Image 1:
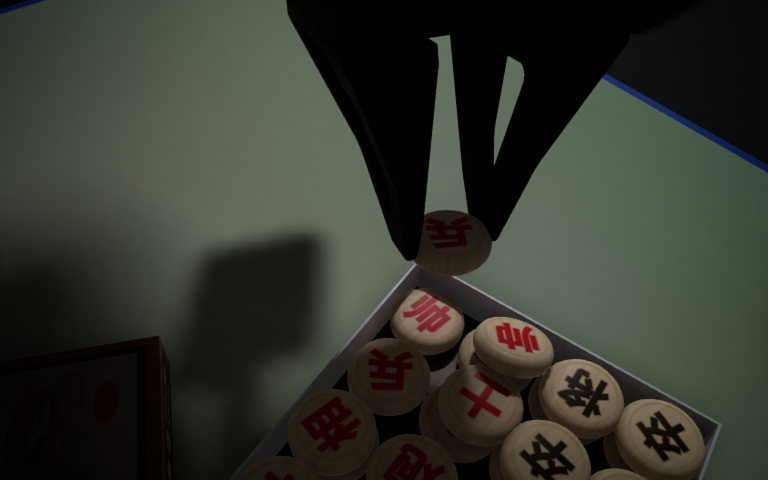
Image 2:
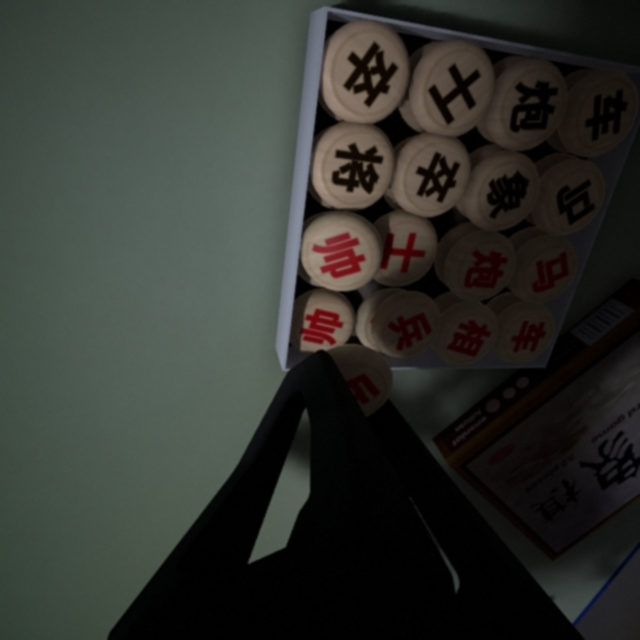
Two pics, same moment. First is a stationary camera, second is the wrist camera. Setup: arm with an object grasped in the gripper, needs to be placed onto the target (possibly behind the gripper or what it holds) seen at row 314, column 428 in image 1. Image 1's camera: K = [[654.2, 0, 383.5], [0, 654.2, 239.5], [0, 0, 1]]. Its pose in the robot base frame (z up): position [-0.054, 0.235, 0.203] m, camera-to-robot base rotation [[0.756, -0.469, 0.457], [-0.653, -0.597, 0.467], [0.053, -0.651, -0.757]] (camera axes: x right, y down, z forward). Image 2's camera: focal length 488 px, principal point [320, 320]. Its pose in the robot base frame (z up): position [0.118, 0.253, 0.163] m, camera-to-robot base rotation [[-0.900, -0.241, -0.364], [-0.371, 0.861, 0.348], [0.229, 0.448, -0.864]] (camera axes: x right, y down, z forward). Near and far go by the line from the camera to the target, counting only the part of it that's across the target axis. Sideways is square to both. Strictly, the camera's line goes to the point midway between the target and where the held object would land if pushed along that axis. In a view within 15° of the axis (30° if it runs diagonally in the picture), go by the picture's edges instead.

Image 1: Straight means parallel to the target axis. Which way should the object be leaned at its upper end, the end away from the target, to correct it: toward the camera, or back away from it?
Toward the camera

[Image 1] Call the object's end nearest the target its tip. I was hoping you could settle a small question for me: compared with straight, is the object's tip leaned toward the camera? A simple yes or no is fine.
Yes

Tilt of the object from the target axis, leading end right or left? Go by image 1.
right

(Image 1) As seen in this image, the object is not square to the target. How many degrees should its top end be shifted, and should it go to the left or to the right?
5 degrees, to the right

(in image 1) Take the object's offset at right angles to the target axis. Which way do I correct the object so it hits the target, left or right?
left

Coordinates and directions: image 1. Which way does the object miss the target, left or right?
right

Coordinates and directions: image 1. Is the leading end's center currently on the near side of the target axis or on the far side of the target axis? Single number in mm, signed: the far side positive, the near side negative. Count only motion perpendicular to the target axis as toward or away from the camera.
1
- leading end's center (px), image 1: [447, 251]
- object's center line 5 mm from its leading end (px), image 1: [448, 239]
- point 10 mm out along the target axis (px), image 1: [431, 298]
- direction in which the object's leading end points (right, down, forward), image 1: [0.00, 0.76, 0.65]
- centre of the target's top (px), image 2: [322, 327]
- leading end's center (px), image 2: [345, 374]
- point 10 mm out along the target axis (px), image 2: [329, 340]
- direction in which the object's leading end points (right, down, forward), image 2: [-0.11, -0.56, 0.82]
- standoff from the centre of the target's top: 35 mm
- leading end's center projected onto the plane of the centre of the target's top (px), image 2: [319, 322]
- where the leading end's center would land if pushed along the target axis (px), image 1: [435, 314]

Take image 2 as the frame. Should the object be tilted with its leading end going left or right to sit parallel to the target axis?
left
